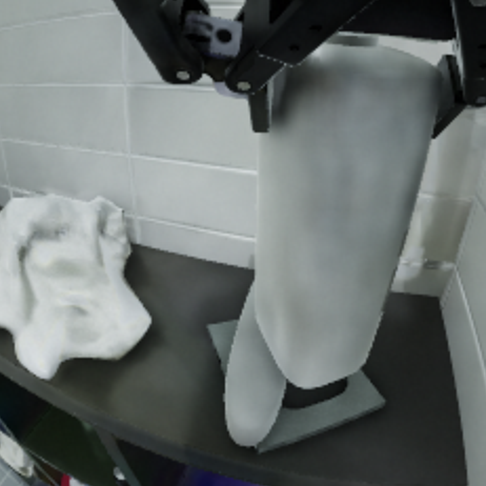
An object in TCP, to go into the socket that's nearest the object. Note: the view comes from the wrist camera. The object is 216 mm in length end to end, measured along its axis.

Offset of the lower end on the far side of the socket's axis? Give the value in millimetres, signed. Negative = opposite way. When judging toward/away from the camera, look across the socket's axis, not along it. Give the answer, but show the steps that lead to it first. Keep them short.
Lower end at (308, 338), socket at (295, 361)
Gap along the axis ≈ 36.3 mm
Pushed straight in, it lands at (302, 371)
Its miss has a component of 8.2 px towards the camera
Scale that way ≈ 0.99 px/mm
Offset = 8.2 / 0.99 = 8.3 mm
Final answer: -8.3

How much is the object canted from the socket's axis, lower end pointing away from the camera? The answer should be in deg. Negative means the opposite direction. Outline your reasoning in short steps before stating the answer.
If it were straight, the object would be seen about 44° from end-on
It's seen about 39° from end-on
Its tail end leans 44 - 39 = 5° towards the camera, so its lower end points away from the camera
Final answer: +5
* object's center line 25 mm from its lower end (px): (312, 314)
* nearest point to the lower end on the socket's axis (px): (300, 328)
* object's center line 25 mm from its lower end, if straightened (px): (312, 311)
